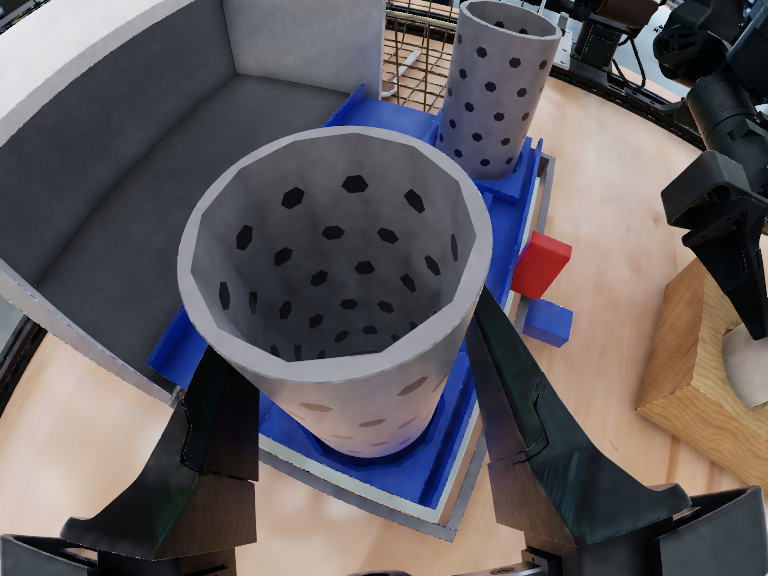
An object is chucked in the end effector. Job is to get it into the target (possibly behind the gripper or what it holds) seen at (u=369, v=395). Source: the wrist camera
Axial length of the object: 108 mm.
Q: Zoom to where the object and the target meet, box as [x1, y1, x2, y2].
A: [180, 130, 570, 520]
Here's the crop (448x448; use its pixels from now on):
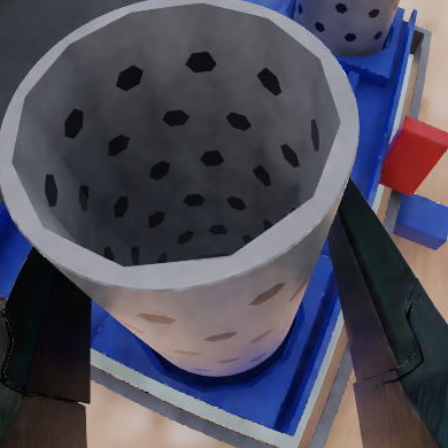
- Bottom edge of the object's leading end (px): [215, 376]

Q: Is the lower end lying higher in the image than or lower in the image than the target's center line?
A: Higher

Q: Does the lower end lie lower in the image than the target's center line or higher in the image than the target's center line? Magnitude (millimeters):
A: Higher, 0.8 mm
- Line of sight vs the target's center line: 14°
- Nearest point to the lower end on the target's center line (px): [217, 300]
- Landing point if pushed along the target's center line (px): [216, 303]

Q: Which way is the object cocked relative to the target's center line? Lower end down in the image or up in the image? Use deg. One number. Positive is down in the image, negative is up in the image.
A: 1
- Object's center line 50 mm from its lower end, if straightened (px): [217, 250]
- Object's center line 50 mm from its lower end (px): [203, 248]

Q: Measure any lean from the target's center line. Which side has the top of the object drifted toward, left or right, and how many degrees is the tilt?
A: Left, 4°

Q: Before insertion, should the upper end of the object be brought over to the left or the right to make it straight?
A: right
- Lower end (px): [216, 298]
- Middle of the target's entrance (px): [217, 305]
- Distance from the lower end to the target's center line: 0.9 mm
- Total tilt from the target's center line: 4°
